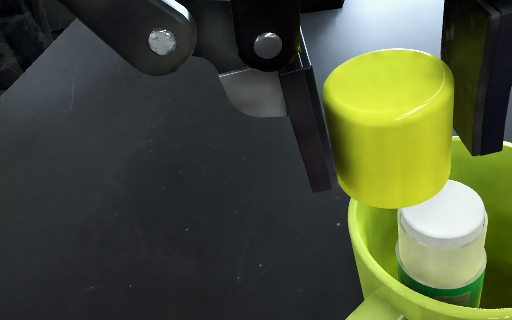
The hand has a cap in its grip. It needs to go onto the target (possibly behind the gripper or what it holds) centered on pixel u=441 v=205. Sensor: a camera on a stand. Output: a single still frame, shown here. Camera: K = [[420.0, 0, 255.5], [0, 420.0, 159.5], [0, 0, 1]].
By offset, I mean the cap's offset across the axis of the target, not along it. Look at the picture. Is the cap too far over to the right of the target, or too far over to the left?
left
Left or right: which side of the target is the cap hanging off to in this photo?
left
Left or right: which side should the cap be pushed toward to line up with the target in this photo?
right
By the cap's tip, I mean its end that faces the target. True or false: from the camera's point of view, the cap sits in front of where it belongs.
True
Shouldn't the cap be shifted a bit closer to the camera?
No
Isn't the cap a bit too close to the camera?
Yes
